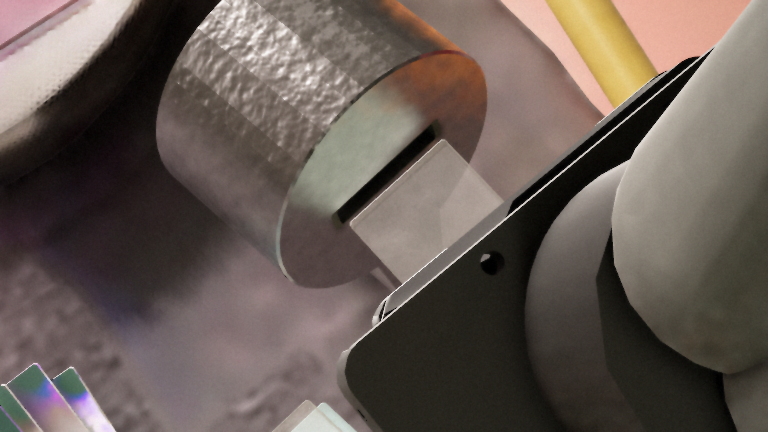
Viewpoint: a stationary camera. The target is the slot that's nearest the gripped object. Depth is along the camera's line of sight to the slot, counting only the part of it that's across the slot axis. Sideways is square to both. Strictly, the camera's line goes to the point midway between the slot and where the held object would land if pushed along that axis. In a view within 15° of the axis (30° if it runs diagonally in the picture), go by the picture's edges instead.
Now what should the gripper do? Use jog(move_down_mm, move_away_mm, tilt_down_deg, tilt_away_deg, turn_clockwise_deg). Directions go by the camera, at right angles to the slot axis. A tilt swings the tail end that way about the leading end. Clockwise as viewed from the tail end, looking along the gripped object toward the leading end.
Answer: jog(-0.1, 0.3, -7, -10, 10)
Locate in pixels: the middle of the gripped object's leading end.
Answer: (397, 183)
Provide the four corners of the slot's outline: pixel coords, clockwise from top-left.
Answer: (336, 211), (431, 123), (436, 137), (342, 225)
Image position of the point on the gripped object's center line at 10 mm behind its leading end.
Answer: (425, 213)
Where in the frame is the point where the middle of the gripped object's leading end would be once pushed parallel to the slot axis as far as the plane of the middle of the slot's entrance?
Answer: (386, 174)
